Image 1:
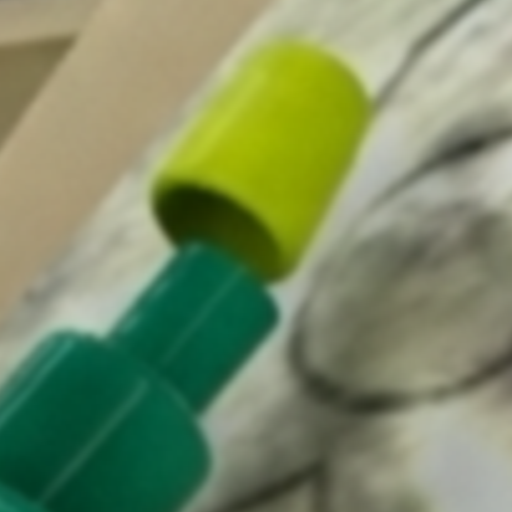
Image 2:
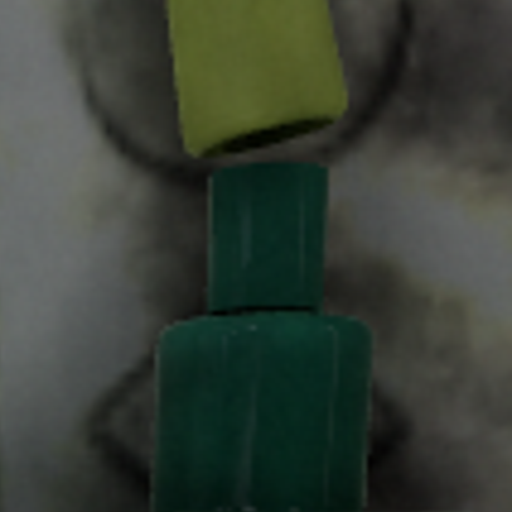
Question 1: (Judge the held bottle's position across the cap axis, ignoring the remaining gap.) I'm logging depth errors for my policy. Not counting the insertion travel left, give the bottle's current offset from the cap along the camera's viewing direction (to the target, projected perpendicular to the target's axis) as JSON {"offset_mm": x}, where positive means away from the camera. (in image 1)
{"offset_mm": 1}
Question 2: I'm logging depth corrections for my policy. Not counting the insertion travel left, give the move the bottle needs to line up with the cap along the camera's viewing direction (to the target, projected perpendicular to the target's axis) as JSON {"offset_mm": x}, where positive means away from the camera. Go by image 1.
{"offset_mm": -1}
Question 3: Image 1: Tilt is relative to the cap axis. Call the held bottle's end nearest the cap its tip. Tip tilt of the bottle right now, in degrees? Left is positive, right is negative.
-8°
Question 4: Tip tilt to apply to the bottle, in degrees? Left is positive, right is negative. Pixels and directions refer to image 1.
+8°
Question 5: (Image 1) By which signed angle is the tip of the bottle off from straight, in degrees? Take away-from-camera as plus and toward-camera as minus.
-10°
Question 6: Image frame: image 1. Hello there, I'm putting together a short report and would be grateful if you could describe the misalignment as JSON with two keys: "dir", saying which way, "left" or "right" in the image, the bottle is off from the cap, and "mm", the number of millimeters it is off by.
{"dir": "right", "mm": 3}
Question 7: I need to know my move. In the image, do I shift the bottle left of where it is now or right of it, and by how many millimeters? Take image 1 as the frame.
Left of it, 3 mm
